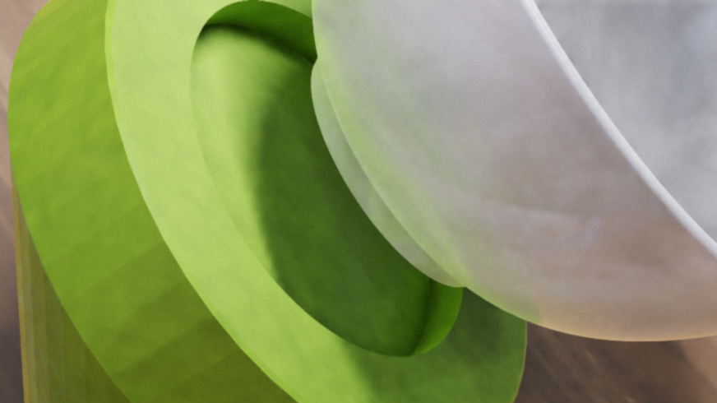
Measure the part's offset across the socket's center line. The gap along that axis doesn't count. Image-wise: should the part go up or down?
Up

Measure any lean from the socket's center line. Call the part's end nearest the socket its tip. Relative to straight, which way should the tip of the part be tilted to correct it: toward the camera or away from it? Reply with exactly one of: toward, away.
away

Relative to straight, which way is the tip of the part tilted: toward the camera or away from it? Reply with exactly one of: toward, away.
toward

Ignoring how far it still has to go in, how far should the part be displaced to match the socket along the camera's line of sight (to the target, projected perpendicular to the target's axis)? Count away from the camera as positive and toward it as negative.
-16.6 mm

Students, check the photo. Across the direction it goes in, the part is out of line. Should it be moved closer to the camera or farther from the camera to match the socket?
Closer

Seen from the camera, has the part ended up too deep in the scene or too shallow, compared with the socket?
Too deep
